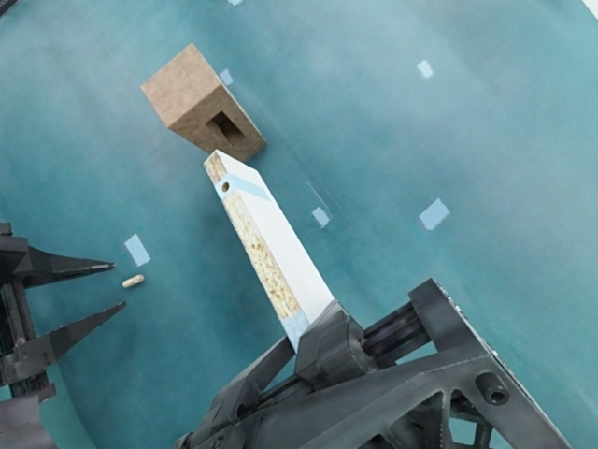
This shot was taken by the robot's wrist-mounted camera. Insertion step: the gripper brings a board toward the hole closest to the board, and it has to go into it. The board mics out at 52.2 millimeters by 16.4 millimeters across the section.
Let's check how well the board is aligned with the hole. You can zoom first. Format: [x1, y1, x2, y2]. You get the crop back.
[120, 0, 430, 310]
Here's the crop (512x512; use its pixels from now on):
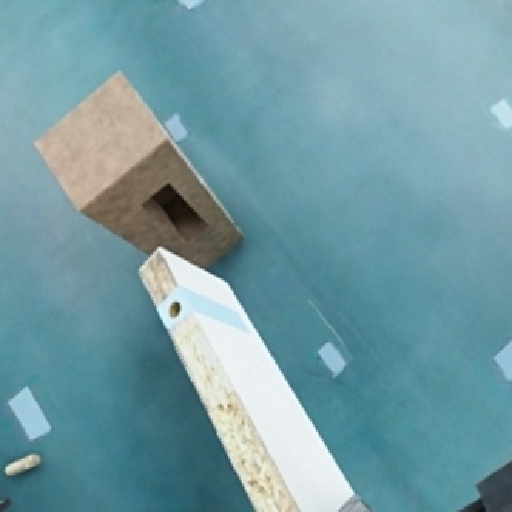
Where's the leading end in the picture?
(186, 277)
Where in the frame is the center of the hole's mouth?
(178, 216)
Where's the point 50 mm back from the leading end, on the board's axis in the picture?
(225, 347)
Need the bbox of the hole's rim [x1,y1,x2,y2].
[139, 182, 209, 243]
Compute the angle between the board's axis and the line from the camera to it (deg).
48°
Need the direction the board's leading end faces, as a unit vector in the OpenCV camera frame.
[-0.49, -0.78, 0.40]
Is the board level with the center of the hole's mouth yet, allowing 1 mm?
no
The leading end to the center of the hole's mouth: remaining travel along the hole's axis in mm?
28.4 mm
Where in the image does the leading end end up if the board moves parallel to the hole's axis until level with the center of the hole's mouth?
(159, 236)
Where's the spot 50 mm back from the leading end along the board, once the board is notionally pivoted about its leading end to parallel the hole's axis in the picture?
(237, 352)
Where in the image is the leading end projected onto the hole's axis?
(206, 258)
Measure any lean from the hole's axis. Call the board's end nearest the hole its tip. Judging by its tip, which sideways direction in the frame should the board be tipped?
Left
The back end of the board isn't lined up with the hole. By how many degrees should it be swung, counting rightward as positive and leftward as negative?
+3°
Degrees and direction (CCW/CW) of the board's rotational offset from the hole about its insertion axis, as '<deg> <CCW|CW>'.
12 CCW
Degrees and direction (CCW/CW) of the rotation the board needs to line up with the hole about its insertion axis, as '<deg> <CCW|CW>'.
12 CW
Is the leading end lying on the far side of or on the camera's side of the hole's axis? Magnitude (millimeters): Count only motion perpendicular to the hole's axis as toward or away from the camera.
far side, 5.8 mm
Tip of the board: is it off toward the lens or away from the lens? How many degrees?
Away from the lens, 16°
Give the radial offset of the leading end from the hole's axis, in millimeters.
15.9 mm
